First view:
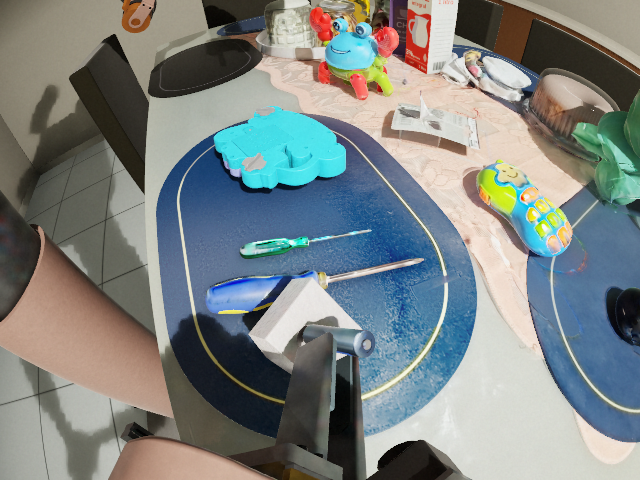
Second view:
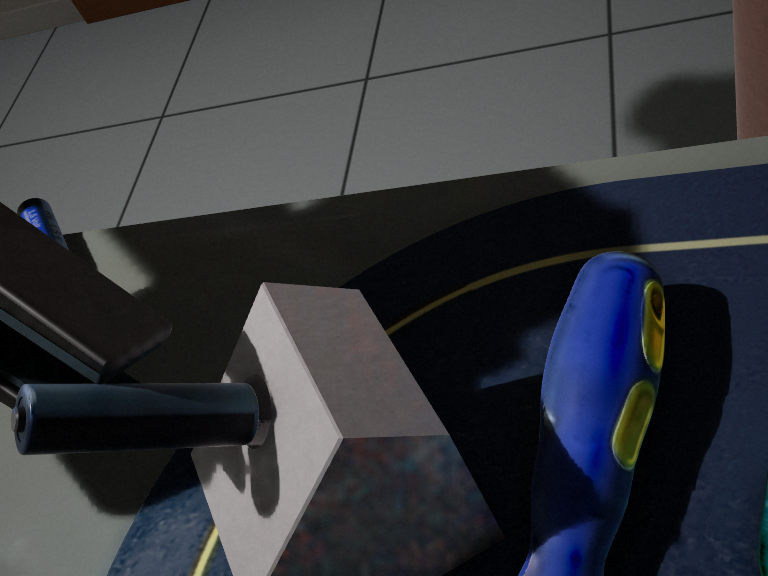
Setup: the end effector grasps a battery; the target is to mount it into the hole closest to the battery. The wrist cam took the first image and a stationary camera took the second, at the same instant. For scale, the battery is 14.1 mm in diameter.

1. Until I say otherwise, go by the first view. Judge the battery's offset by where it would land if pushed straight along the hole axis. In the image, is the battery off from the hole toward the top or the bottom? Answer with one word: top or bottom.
top

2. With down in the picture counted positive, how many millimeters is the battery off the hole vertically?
-2 mm

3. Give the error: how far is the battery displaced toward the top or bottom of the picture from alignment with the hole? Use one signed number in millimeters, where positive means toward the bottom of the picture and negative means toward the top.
-2 mm
